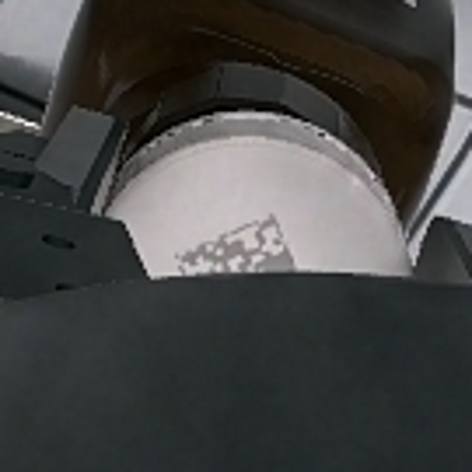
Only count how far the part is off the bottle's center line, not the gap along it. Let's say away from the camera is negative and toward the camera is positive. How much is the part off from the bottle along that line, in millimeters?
+2.2 mm
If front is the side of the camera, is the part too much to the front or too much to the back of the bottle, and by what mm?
Too much to the front, 2.2 mm.
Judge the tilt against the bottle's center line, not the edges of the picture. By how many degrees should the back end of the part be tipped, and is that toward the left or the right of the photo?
3°, toward the left.
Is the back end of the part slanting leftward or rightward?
It slants rightward.
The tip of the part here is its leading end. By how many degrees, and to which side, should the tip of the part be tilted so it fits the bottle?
3° to the right
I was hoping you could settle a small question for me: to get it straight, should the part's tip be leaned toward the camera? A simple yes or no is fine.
Yes
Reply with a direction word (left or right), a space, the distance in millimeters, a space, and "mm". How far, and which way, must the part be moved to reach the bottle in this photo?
left 1.9 mm
